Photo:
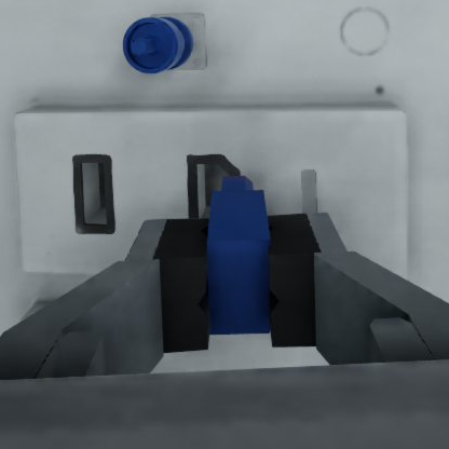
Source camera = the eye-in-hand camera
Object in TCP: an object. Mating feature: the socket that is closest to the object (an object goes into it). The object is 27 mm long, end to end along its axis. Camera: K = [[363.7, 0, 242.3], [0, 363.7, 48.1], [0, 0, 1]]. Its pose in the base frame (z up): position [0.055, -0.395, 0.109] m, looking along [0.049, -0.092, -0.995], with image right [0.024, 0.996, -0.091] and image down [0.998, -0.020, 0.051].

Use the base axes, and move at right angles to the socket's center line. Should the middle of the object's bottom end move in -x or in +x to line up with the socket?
+x
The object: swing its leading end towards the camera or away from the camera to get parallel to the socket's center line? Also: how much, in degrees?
Away, 6°
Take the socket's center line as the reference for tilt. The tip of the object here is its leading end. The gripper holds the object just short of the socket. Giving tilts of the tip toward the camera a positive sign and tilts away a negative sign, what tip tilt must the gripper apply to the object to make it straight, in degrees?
-6°
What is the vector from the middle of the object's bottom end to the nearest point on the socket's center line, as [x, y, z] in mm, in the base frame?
[1.7, -8.0, 0.0]
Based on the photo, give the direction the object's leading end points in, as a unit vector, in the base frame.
[-0.14, -0.11, -0.98]
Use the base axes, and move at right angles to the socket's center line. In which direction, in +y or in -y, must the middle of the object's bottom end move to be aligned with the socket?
-y
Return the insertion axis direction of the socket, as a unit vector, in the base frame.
[0.00, 0.00, -1.00]
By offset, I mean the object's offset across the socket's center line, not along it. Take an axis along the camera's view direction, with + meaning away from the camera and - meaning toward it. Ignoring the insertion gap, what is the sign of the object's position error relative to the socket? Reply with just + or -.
-
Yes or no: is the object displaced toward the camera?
Yes
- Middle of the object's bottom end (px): [237, 204]
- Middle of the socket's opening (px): [213, 195]
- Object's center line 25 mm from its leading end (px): [239, 281]
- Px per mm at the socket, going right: 3.4
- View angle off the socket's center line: 27°
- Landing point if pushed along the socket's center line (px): [241, 189]
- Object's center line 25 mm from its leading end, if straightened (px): [224, 264]
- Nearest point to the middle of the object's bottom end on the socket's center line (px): [208, 210]
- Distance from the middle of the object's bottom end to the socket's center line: 8.2 mm
